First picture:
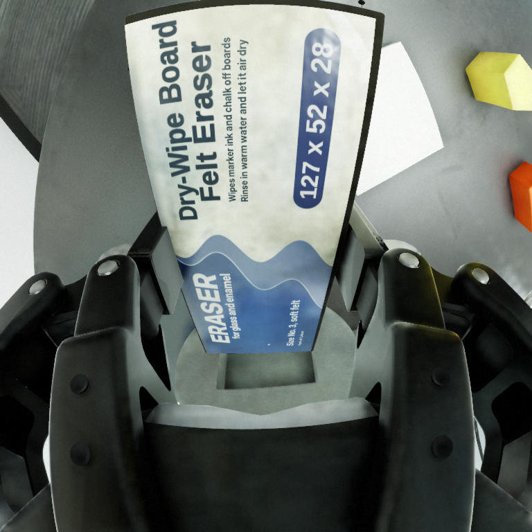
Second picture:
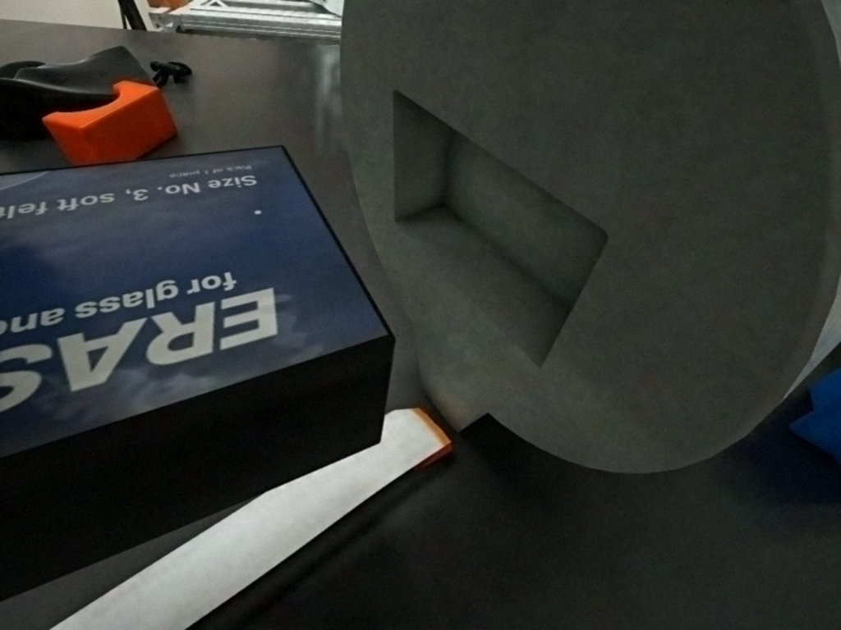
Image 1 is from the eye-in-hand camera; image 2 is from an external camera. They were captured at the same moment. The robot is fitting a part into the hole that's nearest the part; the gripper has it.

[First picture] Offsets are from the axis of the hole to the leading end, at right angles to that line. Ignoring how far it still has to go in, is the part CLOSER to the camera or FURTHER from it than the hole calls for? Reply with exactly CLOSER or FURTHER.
FURTHER

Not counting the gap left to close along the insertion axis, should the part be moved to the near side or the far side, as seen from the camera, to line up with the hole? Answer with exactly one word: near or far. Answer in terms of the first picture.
near

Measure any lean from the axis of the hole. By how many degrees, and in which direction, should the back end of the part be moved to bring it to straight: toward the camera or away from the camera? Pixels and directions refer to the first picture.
7.5°, away from the camera

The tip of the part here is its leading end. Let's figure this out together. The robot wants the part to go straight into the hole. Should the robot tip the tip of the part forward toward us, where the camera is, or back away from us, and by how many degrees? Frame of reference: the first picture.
Forward toward us, 7.5 degrees.

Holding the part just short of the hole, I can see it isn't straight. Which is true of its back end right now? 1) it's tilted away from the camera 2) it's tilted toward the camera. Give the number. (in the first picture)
2

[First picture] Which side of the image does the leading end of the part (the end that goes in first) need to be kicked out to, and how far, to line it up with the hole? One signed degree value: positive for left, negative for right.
-5.8°
